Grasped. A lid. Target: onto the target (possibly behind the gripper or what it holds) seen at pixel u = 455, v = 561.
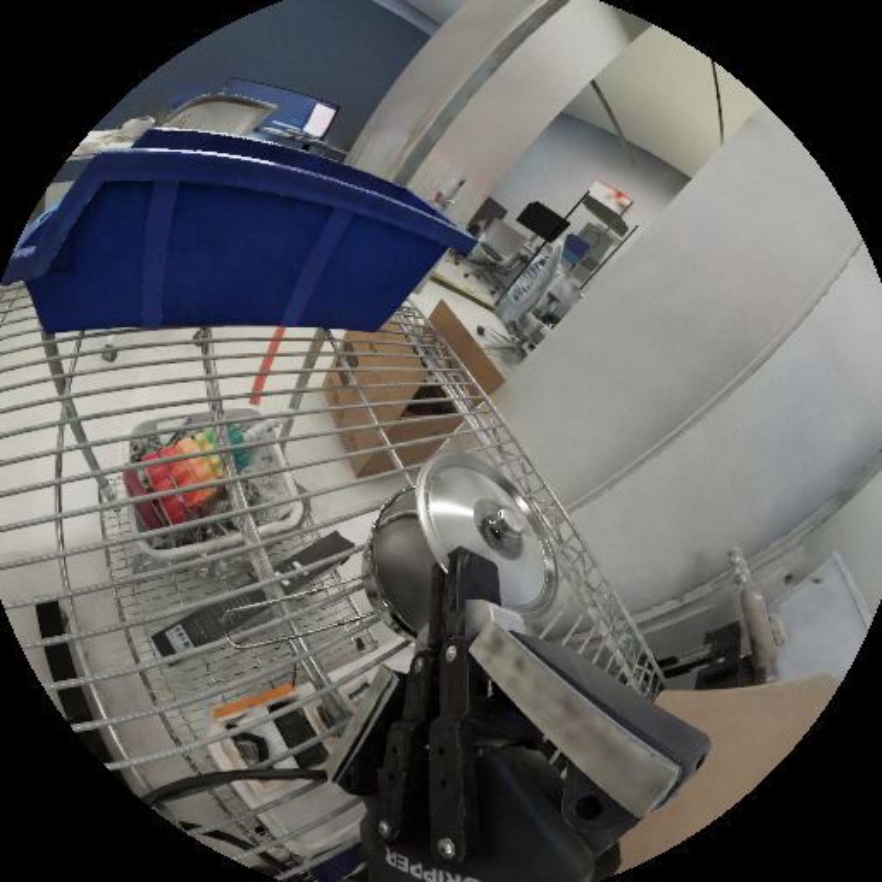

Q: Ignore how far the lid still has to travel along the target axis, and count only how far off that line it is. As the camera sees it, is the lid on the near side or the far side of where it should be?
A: the far side

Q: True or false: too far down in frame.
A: False

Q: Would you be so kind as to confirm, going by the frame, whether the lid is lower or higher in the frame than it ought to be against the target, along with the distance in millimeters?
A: Higher, 3.1 mm

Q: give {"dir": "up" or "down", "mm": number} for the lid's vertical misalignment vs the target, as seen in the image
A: {"dir": "up", "mm": 3.1}

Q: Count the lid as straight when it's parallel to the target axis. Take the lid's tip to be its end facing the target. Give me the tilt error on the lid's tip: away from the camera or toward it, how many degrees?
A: Toward the camera, 9.8°

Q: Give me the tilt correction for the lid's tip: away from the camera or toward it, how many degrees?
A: Away from the camera, 9.8°

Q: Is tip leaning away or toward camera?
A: toward

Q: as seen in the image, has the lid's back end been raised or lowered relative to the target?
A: it's been raised.
